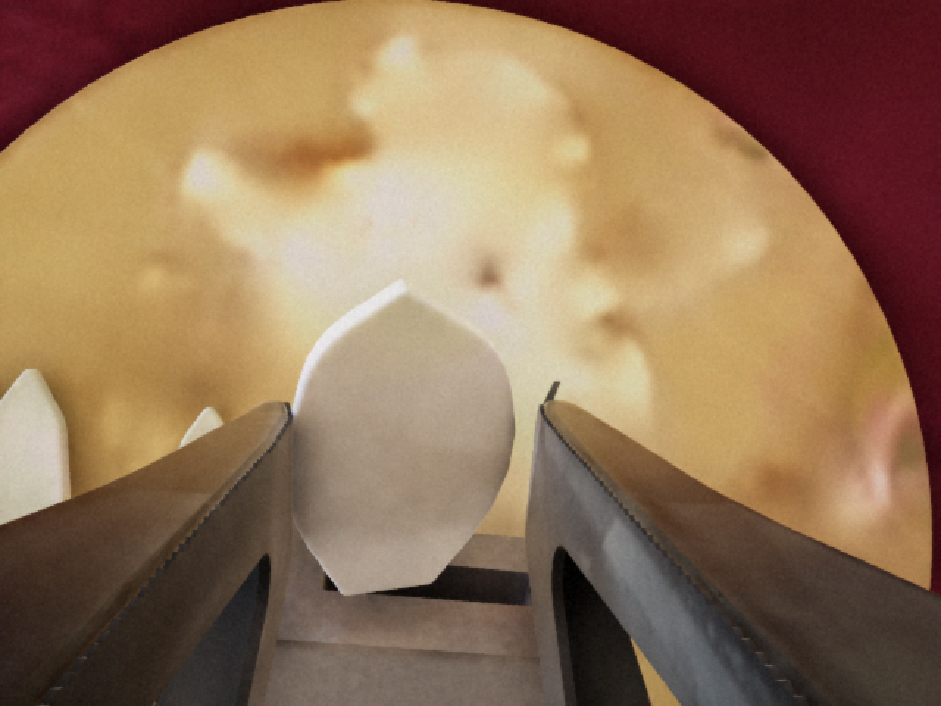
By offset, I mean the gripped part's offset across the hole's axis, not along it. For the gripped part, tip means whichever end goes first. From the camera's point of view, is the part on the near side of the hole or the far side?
The near side.

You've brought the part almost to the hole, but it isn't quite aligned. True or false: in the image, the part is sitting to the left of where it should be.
True

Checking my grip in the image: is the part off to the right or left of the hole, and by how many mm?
Left, 5.9 mm

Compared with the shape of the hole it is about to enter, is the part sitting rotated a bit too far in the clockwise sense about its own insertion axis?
No

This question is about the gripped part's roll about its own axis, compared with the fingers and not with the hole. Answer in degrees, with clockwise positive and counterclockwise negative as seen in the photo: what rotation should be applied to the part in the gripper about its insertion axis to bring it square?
+10°
